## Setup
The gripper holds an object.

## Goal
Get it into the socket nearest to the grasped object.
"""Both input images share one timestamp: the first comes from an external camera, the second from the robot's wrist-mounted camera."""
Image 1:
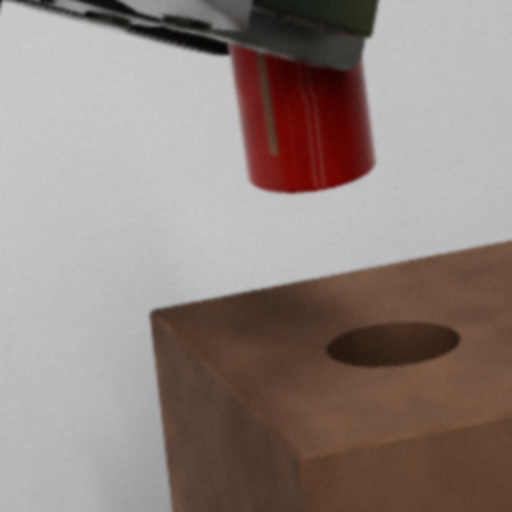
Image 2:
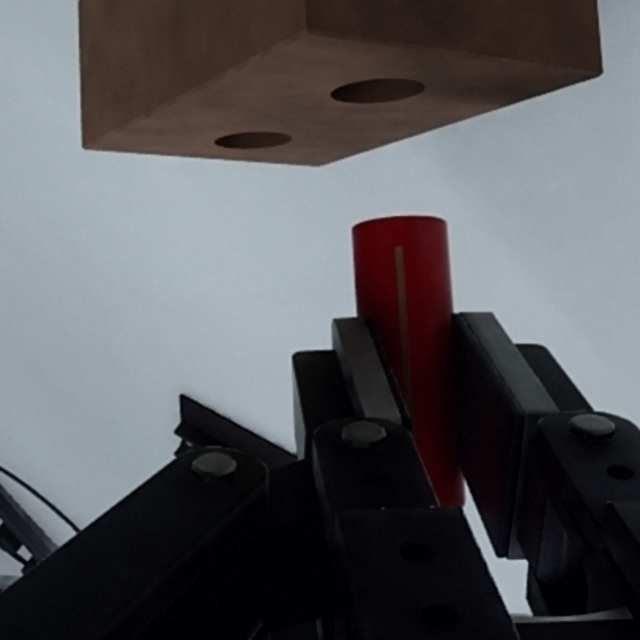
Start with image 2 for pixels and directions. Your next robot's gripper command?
Swing the object's back end 3° away from the viewer, pivoting on its leading end. Move the object 2.3 mm to the left and 10.5 mm away from the viewer. Then push it straight in.
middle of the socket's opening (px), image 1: (392,344)
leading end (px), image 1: (312,171)
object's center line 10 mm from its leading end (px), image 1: (301,92)
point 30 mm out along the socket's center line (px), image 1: (370,110)
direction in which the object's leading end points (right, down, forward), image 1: [0.17, 0.93, 0.33]
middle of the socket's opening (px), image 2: (377,91)
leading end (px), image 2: (398,224)
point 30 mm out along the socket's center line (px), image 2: (387,260)
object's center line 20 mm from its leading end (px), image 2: (407,346)
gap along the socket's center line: 25.2 mm
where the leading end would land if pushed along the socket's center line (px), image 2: (389,74)
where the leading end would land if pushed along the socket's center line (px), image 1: (332,370)
